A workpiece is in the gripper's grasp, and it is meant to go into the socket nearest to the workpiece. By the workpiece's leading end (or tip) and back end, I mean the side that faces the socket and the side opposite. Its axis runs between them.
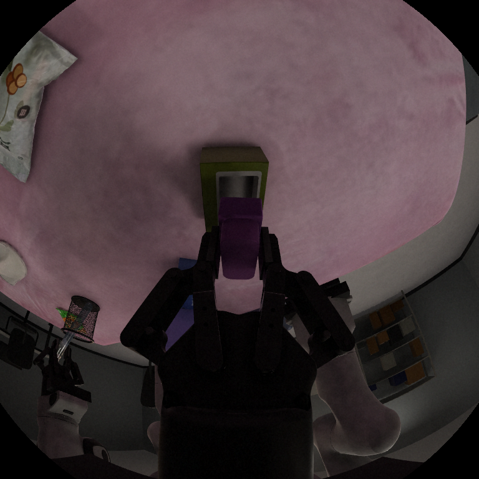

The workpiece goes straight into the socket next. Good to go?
No. Tilt the workpiece's back end 8° right and 6° toward the camera, pivoting on its leading end. Then slide it straight in.

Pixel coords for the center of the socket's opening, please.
(237, 206)

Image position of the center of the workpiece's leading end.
(240, 225)

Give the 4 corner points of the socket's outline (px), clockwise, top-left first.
(218, 176), (258, 175), (252, 231), (220, 232)

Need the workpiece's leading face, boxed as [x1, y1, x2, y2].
[220, 196, 261, 246]

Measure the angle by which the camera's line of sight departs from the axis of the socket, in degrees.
37°

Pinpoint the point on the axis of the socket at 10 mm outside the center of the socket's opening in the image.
(238, 213)

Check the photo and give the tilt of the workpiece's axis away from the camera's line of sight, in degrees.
49°

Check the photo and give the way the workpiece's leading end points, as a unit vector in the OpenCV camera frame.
[0.02, -0.79, 0.61]

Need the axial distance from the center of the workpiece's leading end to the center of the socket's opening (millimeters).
26.9 mm

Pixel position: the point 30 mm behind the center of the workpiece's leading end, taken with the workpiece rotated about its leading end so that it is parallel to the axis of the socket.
(244, 251)

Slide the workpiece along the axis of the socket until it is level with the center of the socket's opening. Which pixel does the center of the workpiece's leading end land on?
(237, 206)
